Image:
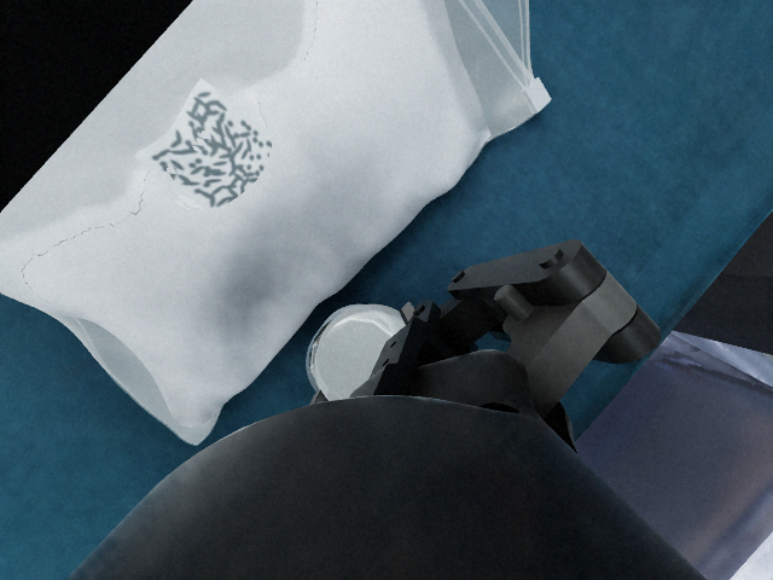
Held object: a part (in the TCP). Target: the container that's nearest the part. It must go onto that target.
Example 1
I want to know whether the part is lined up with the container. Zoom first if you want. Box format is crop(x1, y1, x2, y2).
crop(270, 230, 520, 480)
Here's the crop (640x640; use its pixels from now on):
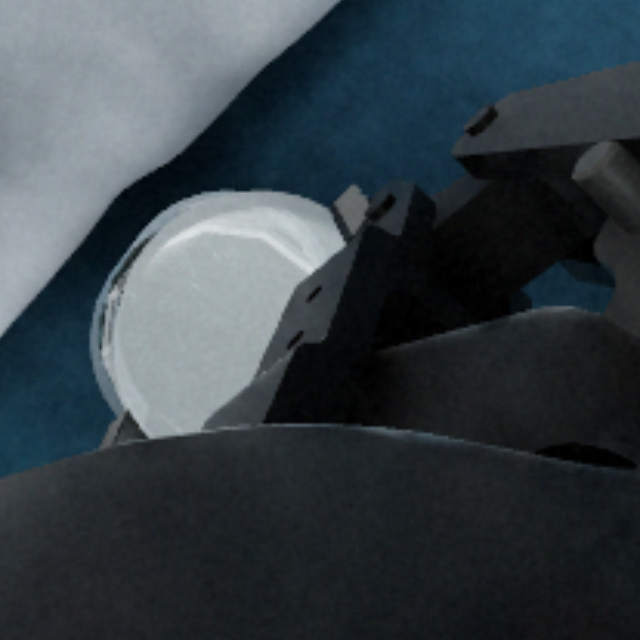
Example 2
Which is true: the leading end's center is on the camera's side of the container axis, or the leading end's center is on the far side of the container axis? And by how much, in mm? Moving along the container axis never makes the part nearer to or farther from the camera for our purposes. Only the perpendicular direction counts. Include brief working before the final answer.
Leading end at [257, 323], container at [219, 340]
Gap along the axis ≈ 3.4 mm
Pushed straight on, it lands at [257, 318]
Its miss has a component of 25.0 px towards the camera
Scale that way ≈ 4.83 px/mm
Offset = 25.0 / 4.83 = 5.2 mm
=> camera's side, 5.2 mm
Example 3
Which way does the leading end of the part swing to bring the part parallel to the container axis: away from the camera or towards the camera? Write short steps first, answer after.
If it were straight, the part would be seen about 17° from end-on
It's seen about 22° from end-on
Its rear end leans 22 - 17 = 5° away from the camera, so its leading end points towards the camera
=> away
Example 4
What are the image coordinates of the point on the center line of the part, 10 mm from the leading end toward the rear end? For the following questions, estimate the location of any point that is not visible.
[261, 344]
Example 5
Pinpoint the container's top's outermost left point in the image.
[101, 329]
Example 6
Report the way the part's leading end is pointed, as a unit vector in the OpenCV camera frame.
[-0.12, -0.19, 0.98]
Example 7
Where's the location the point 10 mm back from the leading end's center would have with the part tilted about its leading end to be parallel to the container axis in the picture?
[256, 340]
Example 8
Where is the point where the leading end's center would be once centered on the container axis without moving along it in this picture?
[218, 346]
